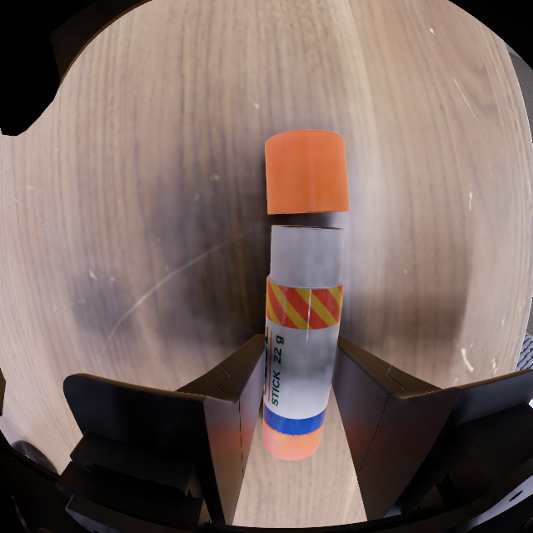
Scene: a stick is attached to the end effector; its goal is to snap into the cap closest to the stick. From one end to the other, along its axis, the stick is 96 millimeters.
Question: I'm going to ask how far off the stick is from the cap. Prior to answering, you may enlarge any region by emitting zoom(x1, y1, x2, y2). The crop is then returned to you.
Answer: zoom(130, 110, 450, 430)
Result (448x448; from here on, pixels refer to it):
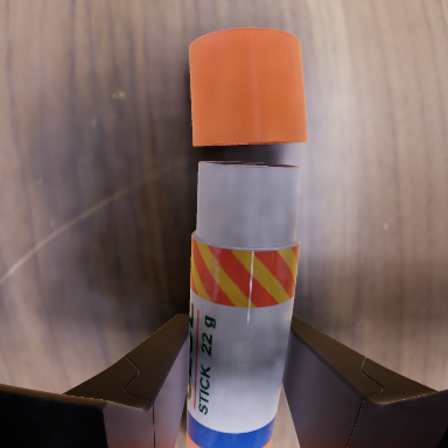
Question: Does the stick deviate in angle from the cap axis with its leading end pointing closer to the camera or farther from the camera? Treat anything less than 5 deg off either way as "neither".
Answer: neither
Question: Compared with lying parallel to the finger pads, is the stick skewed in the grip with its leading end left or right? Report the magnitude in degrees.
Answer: 0 deg
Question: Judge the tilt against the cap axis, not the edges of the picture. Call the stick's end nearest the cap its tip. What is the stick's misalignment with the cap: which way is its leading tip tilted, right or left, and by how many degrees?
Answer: Right, 5 degrees
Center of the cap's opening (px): (250, 143)
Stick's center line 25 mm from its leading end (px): (244, 263)
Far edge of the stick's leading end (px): (249, 161)
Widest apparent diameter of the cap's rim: 107 px
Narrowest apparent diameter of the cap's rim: 3 px
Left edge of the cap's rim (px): (197, 145)
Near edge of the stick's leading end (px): (249, 166)
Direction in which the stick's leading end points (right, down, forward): [0.03, -0.98, -0.19]
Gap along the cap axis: 4.8 mm
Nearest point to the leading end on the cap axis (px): (251, 163)
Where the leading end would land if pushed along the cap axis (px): (248, 143)
